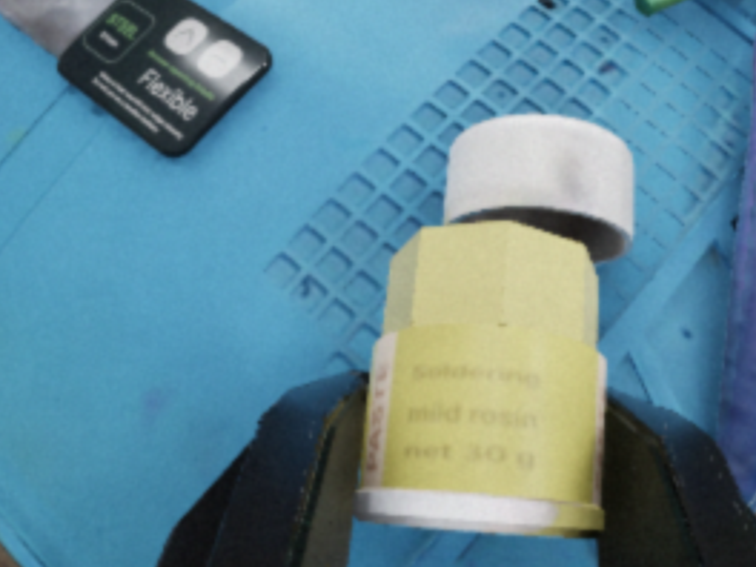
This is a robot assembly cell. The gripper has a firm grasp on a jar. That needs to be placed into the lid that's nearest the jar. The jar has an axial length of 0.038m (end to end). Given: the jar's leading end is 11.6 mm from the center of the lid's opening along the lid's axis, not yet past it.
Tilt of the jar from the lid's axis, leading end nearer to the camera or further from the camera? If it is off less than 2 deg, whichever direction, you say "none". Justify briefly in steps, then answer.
If it were straight, the jar would be seen about 74° from end-on
It's seen about 67° from end-on
Its back end leans 74 - 67 = 7° nearer to the camera, so its leading end points further from the camera
=> Further
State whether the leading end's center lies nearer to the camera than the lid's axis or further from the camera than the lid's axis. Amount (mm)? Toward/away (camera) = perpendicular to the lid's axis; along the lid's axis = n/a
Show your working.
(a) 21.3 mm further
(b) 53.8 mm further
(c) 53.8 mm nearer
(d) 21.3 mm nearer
Leading end at (495, 266), lid at (537, 241)
Gap along the axis ≈ 11.6 mm
Pushed straight in, it lands at (500, 194)
Its miss has a component of 44.5 px nearer to the camera
Scale that way ≈ 2.09 px/mm
Offset = 44.5 / 2.09 = 21.3 mm
=> d
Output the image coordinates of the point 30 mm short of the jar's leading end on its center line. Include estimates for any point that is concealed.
(481, 472)
